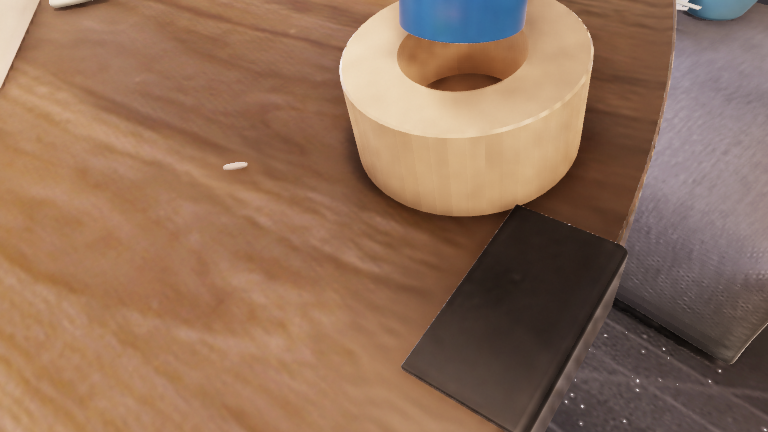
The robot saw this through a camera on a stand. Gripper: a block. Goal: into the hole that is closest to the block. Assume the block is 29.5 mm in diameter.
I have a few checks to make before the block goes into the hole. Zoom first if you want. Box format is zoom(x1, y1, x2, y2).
zoom(320, 0, 570, 250)
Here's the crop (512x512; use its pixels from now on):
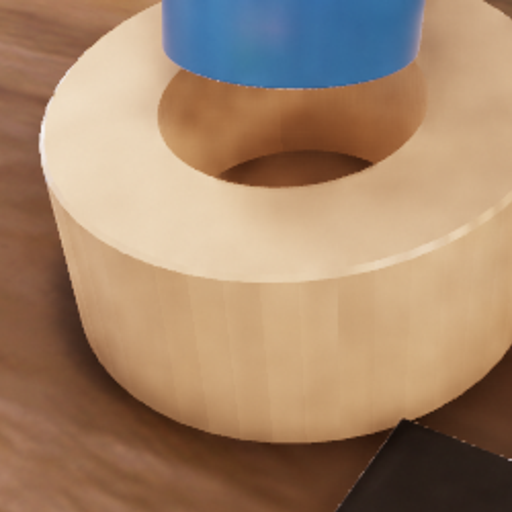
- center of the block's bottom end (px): (289, 45)
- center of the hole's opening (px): (290, 100)
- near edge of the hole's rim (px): (294, 186)
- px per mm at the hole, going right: 8.5
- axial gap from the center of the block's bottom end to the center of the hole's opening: 6.4 mm
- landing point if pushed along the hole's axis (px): (291, 92)

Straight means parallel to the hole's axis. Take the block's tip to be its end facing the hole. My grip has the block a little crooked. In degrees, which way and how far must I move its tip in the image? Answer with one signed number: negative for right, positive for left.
-6°

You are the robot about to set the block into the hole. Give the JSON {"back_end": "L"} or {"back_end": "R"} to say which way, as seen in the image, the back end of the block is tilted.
{"back_end": "R"}

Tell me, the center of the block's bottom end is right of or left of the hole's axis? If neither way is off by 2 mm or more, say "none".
none

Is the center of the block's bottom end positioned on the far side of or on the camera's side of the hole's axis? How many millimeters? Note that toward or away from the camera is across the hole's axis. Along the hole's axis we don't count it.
far side, 1.7 mm

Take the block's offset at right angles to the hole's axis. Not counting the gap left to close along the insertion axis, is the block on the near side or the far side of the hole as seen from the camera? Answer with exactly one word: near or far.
far

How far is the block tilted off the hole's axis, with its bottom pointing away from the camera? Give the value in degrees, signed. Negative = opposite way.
-15

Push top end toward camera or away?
toward
